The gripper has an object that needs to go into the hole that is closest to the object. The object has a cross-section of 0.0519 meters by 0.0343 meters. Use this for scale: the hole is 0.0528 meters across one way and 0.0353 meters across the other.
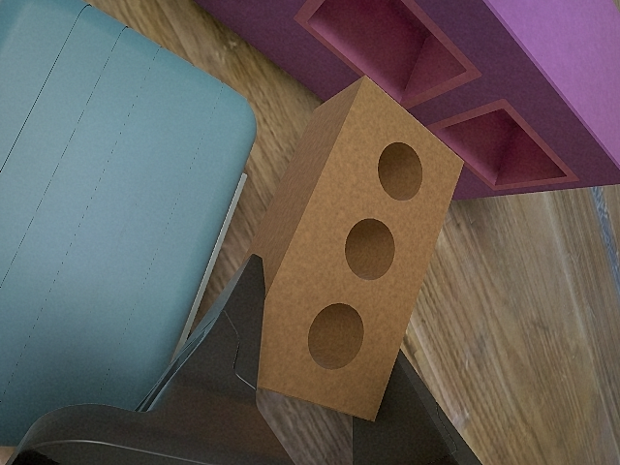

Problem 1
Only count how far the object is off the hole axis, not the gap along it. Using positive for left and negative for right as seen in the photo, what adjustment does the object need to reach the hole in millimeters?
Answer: +14 mm
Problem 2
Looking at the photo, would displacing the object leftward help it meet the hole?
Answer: Yes
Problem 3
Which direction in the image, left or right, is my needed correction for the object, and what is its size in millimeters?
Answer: Left, 14 mm
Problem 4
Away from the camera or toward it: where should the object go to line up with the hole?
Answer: Toward it
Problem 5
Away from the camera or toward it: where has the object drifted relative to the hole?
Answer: Away from it
